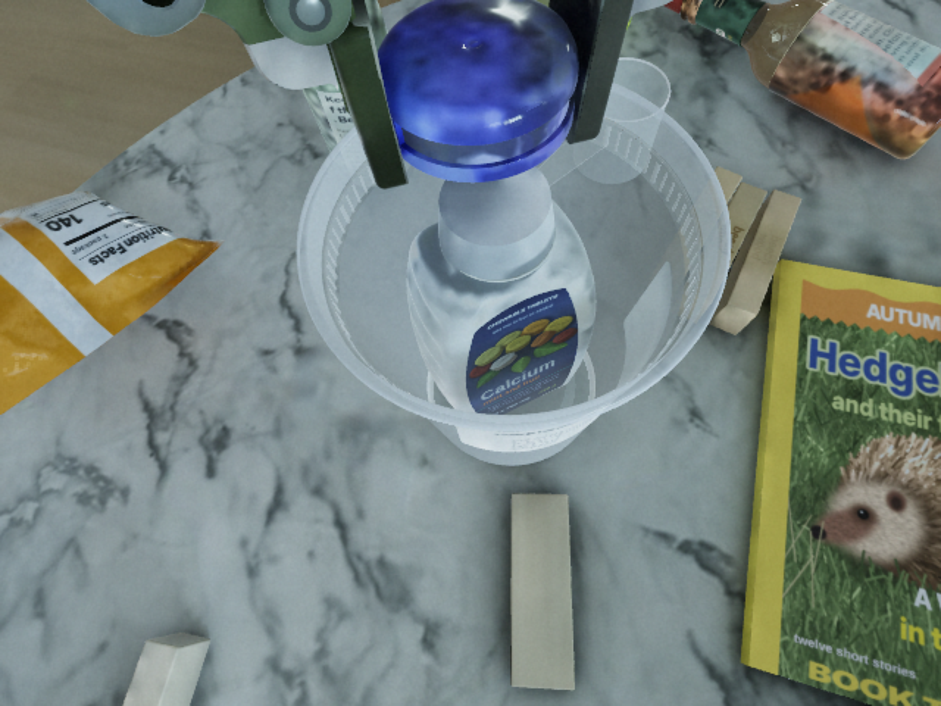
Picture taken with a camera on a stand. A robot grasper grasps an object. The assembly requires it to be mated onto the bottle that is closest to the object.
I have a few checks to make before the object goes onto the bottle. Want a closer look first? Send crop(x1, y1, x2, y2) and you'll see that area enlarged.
crop(300, 0, 640, 340)
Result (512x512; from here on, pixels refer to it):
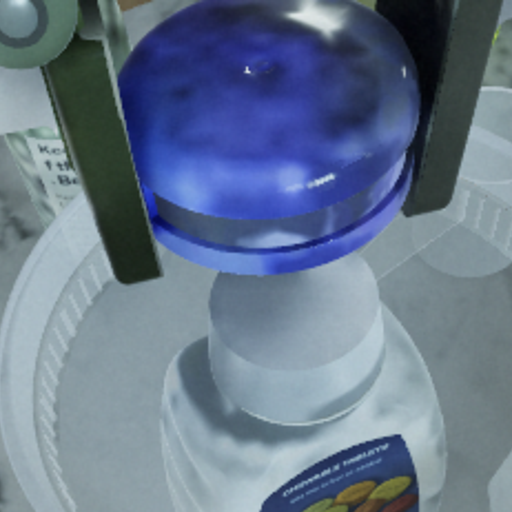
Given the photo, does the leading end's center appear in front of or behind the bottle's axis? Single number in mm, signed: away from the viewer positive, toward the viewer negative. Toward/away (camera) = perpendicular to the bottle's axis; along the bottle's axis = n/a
-1.5
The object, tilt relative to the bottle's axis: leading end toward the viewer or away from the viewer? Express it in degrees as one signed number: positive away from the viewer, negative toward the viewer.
-4
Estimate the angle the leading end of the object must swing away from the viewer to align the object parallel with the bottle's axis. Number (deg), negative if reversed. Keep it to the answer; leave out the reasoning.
4
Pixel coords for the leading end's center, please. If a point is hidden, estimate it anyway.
(269, 171)
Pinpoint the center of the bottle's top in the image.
(293, 298)
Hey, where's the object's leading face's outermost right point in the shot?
(411, 158)
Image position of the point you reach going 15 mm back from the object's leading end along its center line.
(262, 69)
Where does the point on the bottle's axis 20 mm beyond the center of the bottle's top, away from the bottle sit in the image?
(288, 214)
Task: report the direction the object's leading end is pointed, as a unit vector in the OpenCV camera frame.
[0.08, 0.44, 0.89]
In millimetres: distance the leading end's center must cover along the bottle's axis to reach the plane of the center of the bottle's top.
30.0 mm
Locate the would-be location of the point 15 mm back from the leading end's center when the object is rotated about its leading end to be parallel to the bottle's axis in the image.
(262, 74)
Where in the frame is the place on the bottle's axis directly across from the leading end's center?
(285, 161)
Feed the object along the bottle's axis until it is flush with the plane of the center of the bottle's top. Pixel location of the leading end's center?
(280, 306)
